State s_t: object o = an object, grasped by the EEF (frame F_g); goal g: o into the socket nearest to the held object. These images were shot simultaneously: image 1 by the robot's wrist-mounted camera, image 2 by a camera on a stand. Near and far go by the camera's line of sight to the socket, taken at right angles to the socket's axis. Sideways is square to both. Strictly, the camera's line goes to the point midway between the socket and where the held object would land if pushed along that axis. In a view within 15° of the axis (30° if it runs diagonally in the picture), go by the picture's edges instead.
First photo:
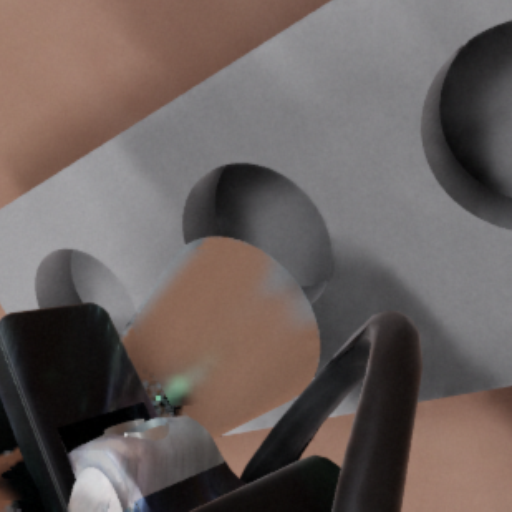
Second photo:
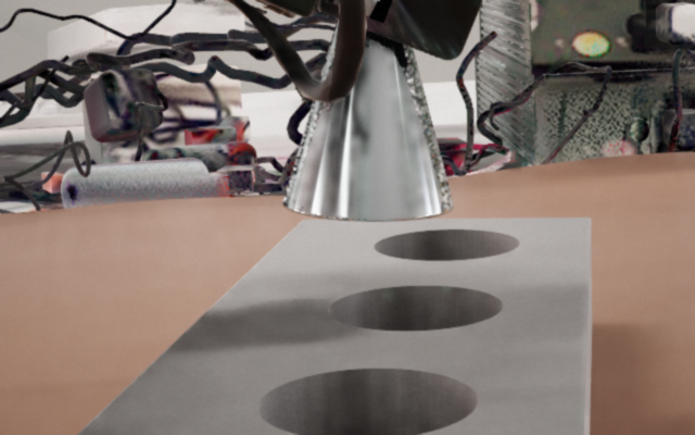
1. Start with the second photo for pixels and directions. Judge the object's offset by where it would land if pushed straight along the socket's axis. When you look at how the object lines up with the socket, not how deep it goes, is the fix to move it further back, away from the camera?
Yes
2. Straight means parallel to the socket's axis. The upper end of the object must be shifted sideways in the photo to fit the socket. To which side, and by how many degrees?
Left, 3°
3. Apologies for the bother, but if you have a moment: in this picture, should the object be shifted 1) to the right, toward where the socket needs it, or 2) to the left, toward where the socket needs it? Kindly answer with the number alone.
1
